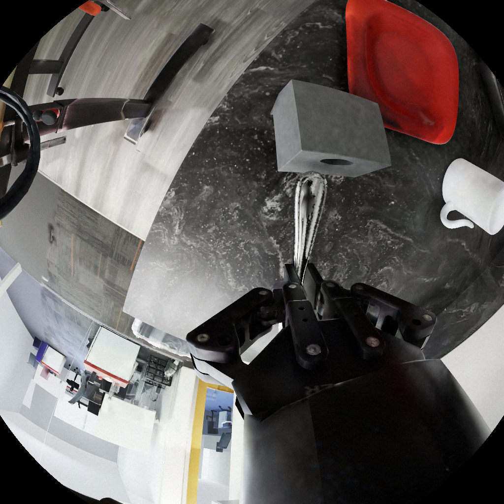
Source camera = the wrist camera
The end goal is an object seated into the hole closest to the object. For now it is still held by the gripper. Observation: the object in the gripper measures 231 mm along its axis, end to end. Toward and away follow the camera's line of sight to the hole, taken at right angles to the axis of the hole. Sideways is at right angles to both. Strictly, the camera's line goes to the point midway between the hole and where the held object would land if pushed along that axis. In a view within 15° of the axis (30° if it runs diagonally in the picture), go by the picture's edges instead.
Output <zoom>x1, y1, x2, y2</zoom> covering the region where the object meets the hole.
<zoom>210, 130, 360, 280</zoom>
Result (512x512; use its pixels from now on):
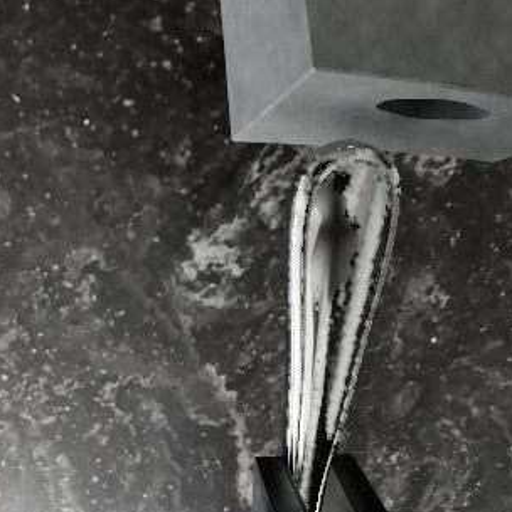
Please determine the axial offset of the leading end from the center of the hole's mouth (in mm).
6.4
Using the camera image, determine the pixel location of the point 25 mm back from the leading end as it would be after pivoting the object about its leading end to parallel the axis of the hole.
[361, 281]
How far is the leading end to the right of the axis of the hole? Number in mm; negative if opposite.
-15.5
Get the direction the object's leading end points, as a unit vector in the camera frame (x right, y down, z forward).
[-0.03, -0.78, -0.63]
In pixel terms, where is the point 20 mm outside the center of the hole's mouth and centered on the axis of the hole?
[445, 217]
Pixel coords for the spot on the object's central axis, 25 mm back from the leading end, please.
[338, 266]
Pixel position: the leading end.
[351, 141]
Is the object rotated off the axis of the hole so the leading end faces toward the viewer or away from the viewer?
toward
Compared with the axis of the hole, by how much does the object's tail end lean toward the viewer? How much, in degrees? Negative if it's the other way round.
-30.5
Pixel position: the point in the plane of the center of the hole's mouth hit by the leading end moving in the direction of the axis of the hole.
[348, 107]
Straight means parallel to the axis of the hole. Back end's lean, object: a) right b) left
b
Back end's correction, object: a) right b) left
a
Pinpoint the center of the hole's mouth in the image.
[435, 109]
